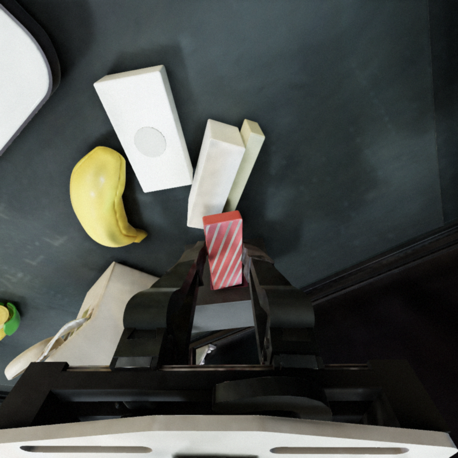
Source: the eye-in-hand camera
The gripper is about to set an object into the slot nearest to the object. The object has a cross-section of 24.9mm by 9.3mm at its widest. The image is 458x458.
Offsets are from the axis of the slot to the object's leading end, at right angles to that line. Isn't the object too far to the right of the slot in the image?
No

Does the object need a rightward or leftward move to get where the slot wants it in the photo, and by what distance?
Rightward, 1.7 mm

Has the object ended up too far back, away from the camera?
No

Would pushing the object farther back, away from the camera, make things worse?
No

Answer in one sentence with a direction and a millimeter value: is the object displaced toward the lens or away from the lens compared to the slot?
It is displaced 3.1 mm toward the lens.

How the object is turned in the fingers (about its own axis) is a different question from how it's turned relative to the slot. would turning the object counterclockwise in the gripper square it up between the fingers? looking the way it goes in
no

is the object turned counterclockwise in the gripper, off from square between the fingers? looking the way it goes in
yes

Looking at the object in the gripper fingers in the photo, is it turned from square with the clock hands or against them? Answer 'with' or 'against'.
against

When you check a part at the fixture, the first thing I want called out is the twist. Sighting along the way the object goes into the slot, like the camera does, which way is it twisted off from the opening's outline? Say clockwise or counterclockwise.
counterclockwise

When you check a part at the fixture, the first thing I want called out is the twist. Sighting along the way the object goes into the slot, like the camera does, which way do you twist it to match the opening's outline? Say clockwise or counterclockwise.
clockwise
